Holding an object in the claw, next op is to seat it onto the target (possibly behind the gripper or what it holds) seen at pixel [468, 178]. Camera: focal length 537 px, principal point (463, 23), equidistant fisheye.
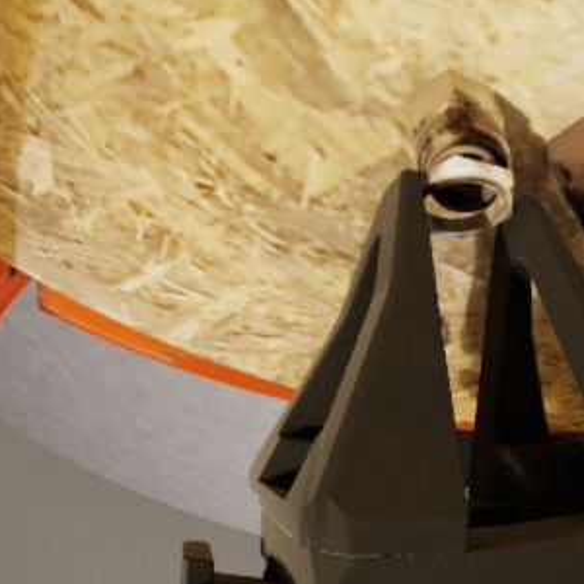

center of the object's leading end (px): (458, 195)
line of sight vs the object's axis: 52°
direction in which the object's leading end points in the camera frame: [-0.12, -0.55, 0.83]
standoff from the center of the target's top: 7.6 mm
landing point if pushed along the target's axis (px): (455, 179)

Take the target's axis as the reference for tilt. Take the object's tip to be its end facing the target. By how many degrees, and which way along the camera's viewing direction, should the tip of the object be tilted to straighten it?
19° away from the camera

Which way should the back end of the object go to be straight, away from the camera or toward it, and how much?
Toward the camera, 19 degrees.
